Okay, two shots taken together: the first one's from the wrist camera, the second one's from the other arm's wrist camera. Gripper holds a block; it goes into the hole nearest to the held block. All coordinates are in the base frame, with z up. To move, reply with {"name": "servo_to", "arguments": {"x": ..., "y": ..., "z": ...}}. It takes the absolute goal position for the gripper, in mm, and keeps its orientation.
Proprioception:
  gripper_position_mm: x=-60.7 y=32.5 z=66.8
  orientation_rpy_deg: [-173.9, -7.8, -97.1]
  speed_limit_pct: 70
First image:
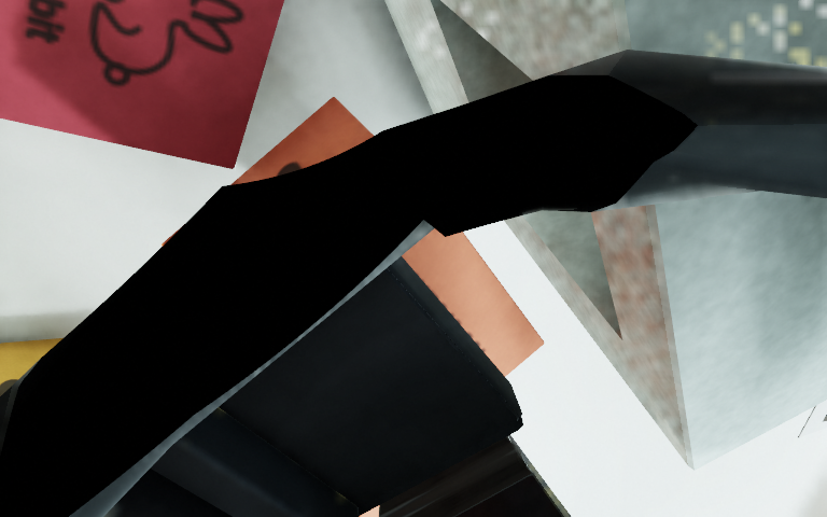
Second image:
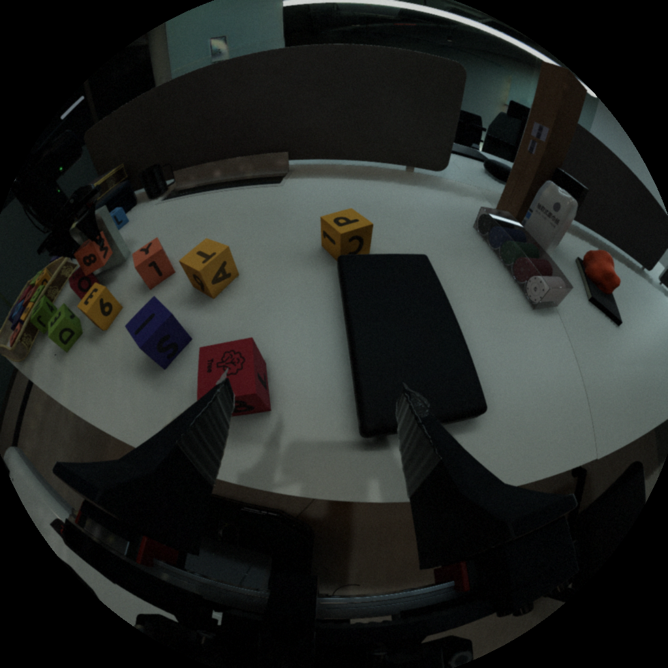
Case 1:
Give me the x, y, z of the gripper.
x=-60.7 y=32.5 z=66.8

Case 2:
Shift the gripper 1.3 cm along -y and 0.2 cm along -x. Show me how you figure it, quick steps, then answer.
Now at x=-60.7 y=32.5 z=66.8
Move by x=-2.0 y=-13.0 z=0.0
x: -60.7 - 2.0 = -62.7
y: 32.5 - 13.0 = 19.5
z: 66.8 + 0.0 = 66.8
=> {"name": "servo_to", "arguments": {"x": -62.7, "y": 19.5, "z": 66.8}}
